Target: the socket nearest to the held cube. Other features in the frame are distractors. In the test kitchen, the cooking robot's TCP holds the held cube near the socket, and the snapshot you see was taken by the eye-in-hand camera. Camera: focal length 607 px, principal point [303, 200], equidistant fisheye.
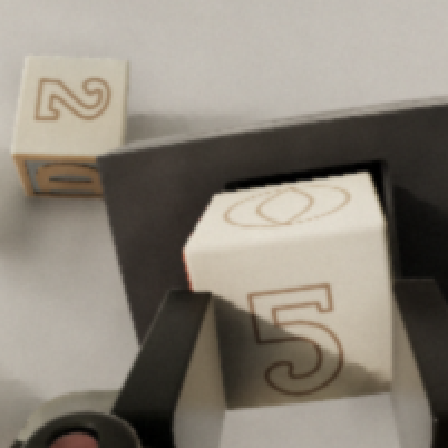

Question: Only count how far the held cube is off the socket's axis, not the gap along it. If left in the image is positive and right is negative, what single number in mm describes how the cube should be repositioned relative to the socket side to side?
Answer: -2.7 mm
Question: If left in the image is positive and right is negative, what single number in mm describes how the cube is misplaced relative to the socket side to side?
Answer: +2.7 mm
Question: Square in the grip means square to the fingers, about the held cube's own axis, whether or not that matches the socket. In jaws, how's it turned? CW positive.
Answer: -6°
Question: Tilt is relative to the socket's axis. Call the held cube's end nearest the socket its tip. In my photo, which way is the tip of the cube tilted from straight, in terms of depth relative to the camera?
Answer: Toward the camera
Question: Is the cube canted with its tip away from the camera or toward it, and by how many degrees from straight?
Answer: Tip toward the camera, 4°
